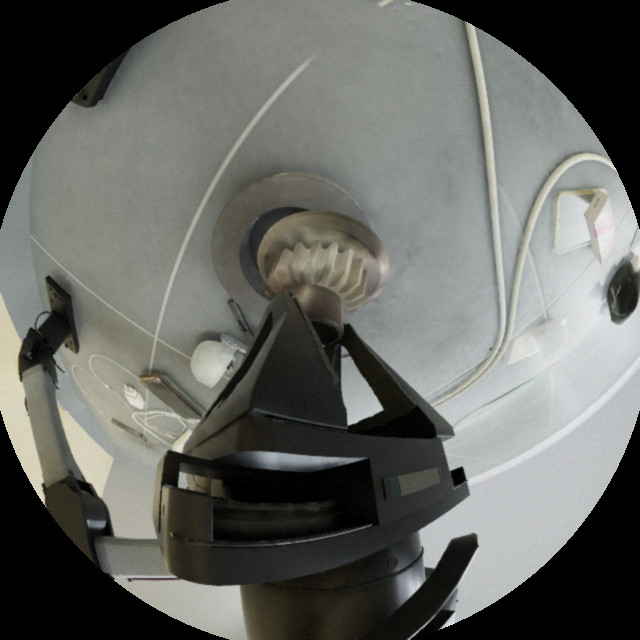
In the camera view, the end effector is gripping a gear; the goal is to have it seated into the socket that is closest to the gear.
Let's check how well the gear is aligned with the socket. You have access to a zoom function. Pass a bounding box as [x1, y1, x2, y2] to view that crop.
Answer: [220, 140, 490, 410]
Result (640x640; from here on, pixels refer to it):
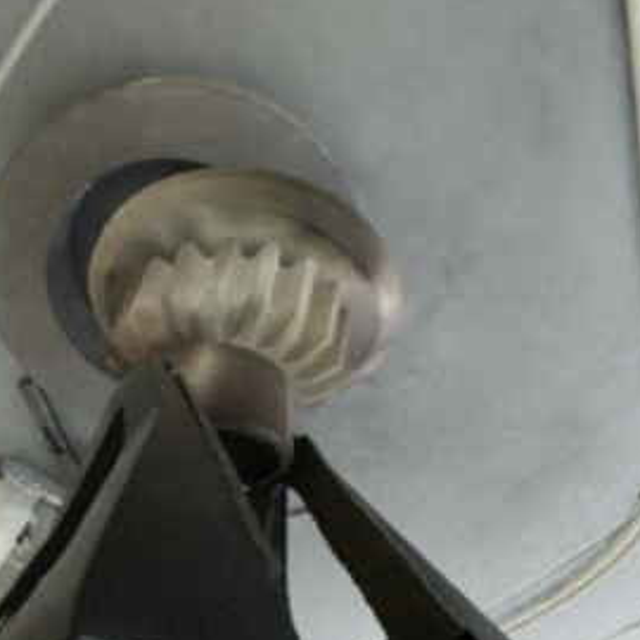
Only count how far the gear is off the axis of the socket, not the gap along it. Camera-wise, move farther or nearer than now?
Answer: Farther
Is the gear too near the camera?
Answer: Yes
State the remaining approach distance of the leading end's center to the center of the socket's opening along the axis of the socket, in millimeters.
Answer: 33.5 mm
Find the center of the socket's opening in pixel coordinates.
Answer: (166, 287)
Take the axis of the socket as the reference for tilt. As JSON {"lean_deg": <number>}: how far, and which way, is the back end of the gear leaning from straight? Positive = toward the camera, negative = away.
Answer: {"lean_deg": -21}
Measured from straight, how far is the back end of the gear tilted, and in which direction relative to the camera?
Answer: 21°, away from the camera
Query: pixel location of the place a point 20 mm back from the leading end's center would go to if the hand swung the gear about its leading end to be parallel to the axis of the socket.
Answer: (242, 338)
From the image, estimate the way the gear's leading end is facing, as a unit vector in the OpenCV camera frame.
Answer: [0.14, -0.85, 0.50]
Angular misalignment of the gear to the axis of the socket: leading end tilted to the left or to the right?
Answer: Right
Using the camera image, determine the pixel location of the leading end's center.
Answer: (243, 299)
